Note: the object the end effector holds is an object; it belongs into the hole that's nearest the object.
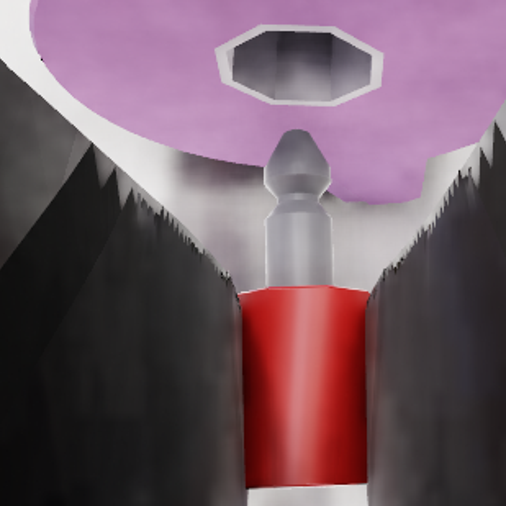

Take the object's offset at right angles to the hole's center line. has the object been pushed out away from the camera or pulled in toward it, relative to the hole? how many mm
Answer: pushed out away from the camera, 4 mm

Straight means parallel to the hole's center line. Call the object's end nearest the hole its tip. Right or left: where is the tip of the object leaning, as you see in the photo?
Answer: left

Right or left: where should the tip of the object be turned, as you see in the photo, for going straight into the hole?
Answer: right

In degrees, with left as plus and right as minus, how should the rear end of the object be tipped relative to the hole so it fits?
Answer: +4°

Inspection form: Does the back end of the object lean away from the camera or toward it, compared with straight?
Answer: The back end leans 7° away from the camera.
